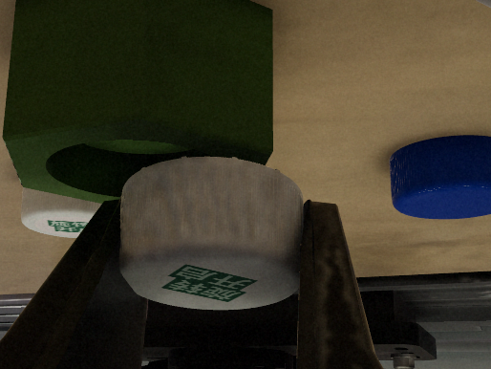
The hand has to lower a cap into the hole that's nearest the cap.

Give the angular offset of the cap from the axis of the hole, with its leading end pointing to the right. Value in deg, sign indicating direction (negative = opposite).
2

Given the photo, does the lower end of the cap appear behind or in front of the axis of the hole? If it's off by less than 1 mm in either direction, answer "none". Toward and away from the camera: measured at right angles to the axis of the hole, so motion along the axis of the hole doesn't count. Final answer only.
In front

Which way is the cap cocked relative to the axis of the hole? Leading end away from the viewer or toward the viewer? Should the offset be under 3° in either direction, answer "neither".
Away

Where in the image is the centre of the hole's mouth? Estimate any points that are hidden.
x=136, y=172

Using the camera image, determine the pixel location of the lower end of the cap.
x=211, y=198

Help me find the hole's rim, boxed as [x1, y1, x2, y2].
[46, 140, 226, 198]

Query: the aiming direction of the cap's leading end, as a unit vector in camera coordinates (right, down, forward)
[0.07, -0.91, 0.42]

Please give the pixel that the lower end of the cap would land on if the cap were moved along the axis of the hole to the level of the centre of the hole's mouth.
x=212, y=168
